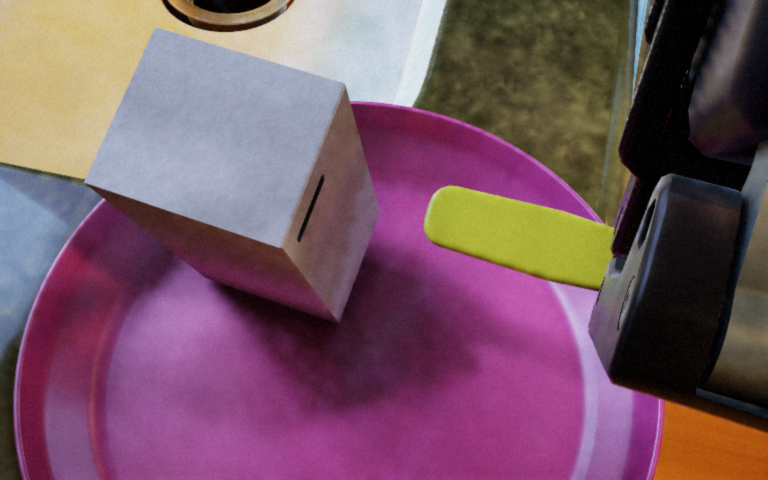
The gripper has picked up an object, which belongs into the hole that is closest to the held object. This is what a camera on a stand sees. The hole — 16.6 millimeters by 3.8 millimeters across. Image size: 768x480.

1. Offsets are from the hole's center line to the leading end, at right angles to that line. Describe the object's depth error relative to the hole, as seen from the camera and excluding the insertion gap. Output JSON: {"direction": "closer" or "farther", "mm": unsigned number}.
{"direction": "farther", "mm": 2.5}

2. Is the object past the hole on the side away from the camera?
Yes

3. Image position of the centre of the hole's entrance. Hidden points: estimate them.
[311, 208]

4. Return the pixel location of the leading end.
[427, 210]

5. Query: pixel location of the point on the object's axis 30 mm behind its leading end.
[557, 247]

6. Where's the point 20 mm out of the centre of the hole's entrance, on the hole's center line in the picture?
[393, 234]

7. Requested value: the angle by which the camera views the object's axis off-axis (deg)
83°

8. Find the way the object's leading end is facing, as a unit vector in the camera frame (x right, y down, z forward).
[-0.95, -0.28, 0.16]

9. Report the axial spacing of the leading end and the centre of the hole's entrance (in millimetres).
25.2 mm

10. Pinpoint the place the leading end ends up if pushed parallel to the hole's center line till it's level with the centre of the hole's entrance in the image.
[323, 177]

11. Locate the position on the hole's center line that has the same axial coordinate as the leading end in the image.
[415, 242]
